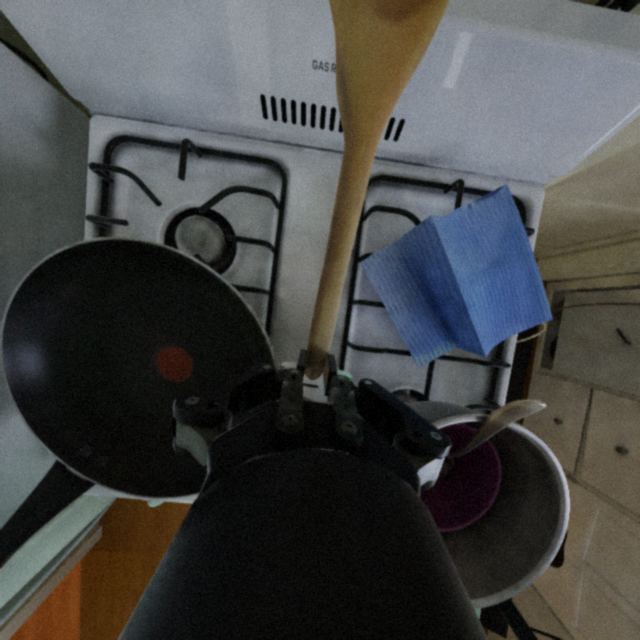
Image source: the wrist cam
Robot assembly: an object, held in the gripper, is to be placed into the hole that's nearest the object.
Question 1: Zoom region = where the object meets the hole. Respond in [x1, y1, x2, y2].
[250, 310, 350, 410]
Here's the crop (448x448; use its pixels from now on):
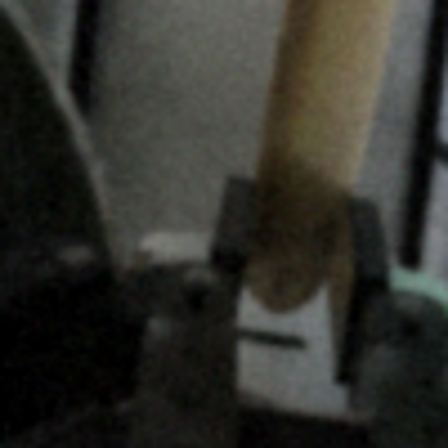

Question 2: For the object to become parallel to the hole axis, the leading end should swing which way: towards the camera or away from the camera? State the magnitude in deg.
21° towards

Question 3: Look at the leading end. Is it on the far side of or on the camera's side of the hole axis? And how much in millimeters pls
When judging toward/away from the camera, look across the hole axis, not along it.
Unclear from this view: somewhere between 6.0 mm to the camera's side and 5.0 mm to the far side. A closer look or another angle would help.

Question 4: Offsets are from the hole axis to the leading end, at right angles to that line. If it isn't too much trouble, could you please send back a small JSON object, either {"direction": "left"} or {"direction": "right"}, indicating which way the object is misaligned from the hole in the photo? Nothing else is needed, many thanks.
{"direction": "right"}

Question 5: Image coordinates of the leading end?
[277, 305]

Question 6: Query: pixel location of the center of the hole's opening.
[260, 337]

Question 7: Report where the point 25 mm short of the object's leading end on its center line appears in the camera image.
[296, 211]

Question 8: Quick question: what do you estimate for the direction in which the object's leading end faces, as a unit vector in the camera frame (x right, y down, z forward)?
[-0.17, 0.90, 0.41]

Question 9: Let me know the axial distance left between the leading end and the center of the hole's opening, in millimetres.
8.5

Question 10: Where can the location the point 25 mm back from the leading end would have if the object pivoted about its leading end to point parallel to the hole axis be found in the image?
[299, 193]

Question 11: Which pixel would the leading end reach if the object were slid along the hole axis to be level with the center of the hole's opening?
[270, 342]
